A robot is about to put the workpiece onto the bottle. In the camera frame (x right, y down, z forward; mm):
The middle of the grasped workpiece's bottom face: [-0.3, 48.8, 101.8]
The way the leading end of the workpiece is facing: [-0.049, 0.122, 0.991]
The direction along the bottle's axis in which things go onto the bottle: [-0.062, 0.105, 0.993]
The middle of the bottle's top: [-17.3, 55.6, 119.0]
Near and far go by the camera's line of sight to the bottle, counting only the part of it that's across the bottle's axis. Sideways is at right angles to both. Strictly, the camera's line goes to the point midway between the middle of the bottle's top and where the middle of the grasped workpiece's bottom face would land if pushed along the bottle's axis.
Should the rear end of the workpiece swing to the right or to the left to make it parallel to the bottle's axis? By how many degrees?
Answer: Right, 0.8°

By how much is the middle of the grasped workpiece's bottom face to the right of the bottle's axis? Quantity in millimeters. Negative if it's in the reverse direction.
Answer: 16

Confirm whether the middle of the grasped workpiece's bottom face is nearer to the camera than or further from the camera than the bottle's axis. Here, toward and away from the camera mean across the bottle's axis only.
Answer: Nearer

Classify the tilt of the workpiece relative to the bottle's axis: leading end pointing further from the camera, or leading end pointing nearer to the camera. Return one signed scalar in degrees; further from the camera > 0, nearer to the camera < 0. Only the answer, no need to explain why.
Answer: 0.9
